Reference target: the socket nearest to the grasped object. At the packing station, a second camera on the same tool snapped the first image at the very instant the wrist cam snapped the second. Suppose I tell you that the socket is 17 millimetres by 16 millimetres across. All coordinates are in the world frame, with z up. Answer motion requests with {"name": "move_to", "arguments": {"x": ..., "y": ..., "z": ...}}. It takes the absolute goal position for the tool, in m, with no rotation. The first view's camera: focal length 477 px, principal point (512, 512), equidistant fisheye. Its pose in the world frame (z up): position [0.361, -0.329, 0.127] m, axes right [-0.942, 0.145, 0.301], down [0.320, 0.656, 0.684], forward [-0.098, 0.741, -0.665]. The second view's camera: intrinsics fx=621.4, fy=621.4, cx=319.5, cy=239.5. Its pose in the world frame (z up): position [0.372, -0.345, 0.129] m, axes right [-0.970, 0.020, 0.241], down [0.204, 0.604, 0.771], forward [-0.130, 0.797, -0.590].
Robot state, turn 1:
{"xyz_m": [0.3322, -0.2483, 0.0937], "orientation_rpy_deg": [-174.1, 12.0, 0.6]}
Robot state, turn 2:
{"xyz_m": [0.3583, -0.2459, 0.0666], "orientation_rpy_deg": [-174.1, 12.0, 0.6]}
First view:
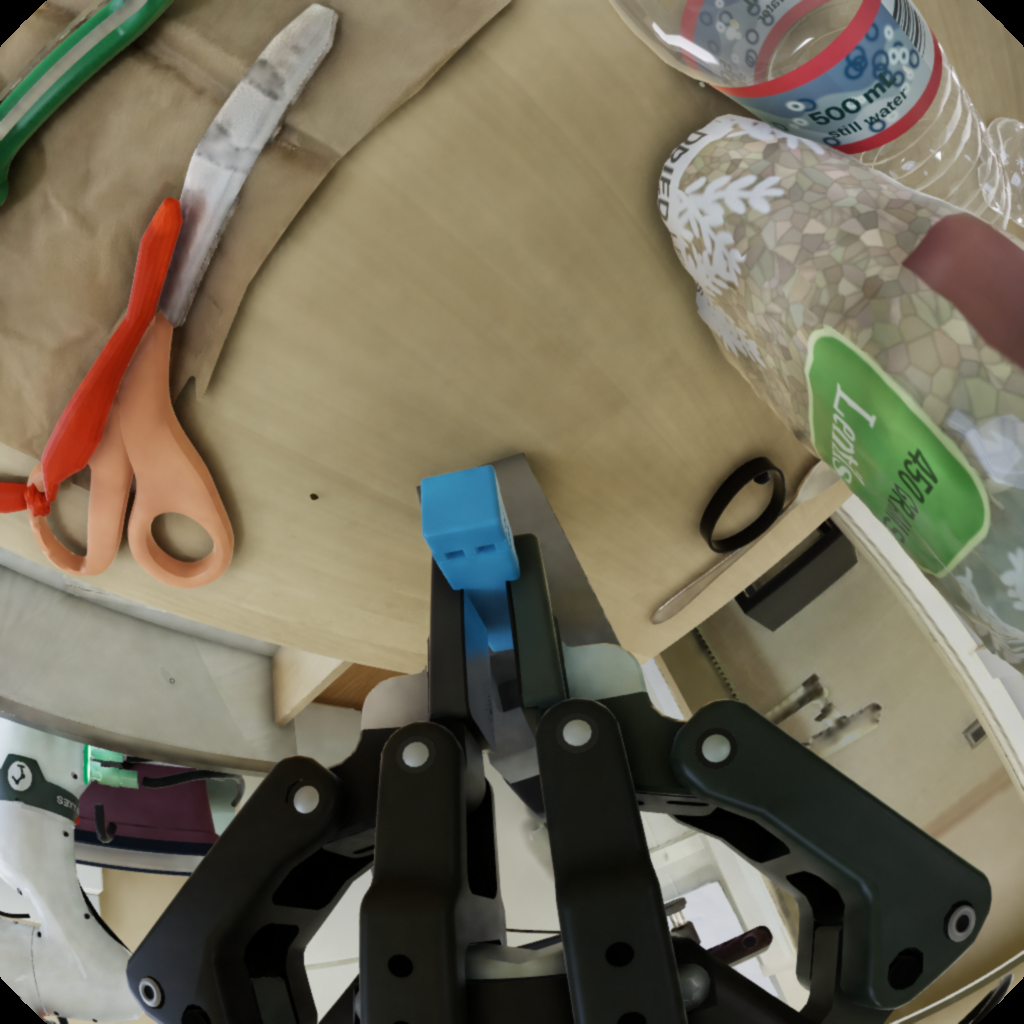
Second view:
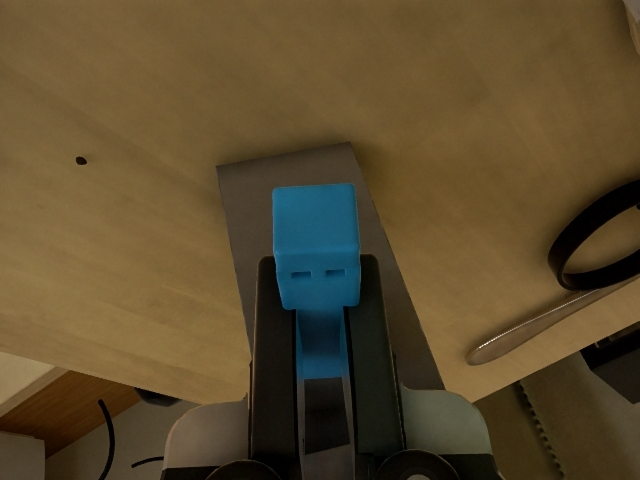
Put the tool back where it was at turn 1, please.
{"name": "move_to", "arguments": {"x": 0.3322, "y": -0.2483, "z": 0.0937}}

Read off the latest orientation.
[-174.1, 12.0, 0.6]

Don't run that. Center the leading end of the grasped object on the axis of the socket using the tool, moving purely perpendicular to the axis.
{"name": "move_to", "arguments": {"x": 0.3606, "y": -0.2459, "z": 0.0782}}
